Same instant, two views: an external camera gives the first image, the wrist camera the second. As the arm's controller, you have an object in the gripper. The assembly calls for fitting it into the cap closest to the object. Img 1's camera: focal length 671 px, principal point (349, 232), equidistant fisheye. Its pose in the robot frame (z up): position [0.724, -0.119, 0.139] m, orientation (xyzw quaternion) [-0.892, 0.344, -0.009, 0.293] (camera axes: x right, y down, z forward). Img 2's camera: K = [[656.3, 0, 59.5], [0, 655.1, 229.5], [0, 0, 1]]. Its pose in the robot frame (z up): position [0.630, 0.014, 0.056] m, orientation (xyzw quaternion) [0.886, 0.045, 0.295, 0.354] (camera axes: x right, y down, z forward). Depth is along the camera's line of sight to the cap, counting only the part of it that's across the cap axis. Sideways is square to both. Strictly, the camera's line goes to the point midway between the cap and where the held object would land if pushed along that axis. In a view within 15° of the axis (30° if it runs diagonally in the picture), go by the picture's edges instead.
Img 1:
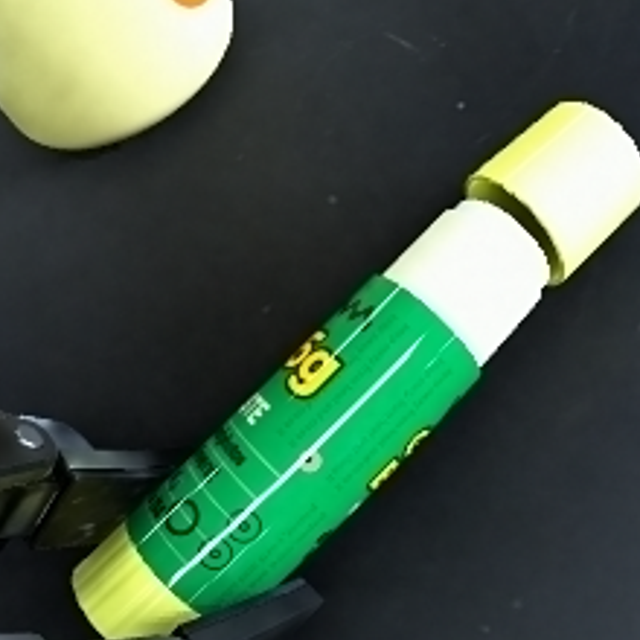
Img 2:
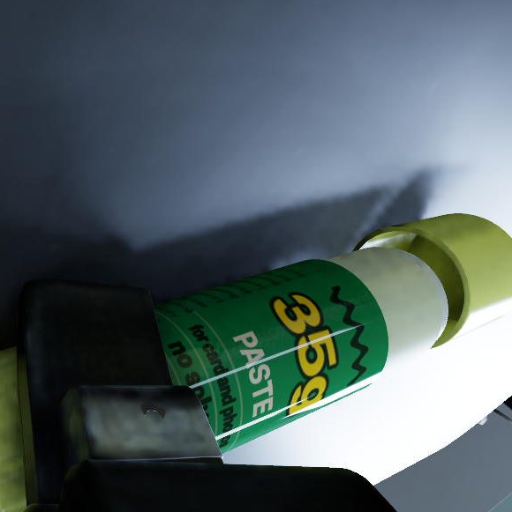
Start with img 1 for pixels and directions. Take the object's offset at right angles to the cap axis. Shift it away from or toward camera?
Away

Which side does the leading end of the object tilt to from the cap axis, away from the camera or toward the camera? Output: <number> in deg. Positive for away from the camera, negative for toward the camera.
+0.7

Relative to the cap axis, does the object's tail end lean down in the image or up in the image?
down

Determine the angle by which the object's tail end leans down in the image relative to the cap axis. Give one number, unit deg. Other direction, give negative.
+5.7
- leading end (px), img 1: (504, 241)
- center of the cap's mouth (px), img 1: (512, 232)
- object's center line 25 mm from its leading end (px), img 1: (425, 326)
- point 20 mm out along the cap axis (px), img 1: (445, 291)
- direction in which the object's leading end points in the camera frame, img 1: [0.69, -0.68, 0.24]
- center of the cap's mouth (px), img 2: (402, 288)
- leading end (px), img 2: (396, 298)
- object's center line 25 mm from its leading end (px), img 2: (326, 325)
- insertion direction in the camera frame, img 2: [0.82, -0.13, 0.55]
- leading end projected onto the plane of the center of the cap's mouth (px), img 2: (405, 296)
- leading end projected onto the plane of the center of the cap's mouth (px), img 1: (516, 231)
